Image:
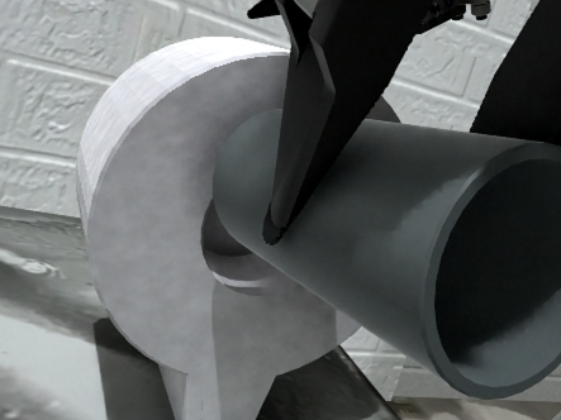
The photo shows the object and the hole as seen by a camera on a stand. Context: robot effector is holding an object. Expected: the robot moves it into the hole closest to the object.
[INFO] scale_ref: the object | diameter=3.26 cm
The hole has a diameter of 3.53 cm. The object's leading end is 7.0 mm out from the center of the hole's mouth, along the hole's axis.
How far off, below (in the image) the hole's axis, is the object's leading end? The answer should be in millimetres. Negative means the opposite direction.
-14.4

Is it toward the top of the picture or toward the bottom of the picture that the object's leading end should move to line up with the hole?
down

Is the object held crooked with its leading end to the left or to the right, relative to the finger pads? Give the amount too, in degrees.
1° left

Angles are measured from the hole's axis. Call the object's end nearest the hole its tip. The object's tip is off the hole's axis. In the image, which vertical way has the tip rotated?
Down

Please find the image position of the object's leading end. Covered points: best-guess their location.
(281, 181)

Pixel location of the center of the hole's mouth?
(272, 229)

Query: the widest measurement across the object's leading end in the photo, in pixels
146

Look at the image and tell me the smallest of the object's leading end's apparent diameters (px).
128

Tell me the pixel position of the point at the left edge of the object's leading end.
(211, 192)

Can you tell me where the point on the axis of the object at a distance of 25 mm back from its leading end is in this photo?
(340, 204)

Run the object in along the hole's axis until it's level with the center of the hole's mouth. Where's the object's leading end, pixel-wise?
(270, 173)

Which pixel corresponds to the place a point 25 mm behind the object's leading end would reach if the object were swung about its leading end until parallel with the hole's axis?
(329, 220)
